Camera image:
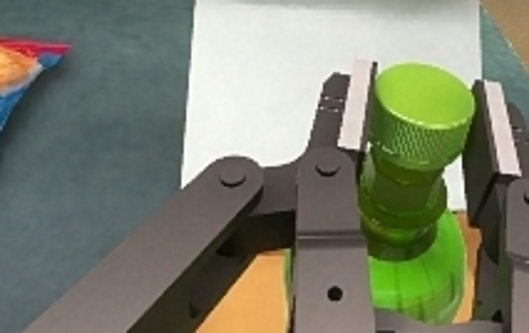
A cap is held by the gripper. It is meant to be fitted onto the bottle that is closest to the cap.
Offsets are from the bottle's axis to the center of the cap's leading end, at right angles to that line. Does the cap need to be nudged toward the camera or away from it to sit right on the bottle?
Away from it
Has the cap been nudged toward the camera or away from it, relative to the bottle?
Toward it
